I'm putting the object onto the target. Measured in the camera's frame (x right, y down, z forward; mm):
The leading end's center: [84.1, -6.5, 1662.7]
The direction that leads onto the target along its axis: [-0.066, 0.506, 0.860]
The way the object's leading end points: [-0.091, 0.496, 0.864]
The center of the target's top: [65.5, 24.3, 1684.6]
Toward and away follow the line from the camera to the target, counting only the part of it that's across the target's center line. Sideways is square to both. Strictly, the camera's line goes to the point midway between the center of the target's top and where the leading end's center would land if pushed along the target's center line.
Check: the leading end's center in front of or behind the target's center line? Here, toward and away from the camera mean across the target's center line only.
behind
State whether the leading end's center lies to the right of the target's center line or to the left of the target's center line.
right
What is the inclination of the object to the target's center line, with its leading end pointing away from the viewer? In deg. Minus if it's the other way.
0
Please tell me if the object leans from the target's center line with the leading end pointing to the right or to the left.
left
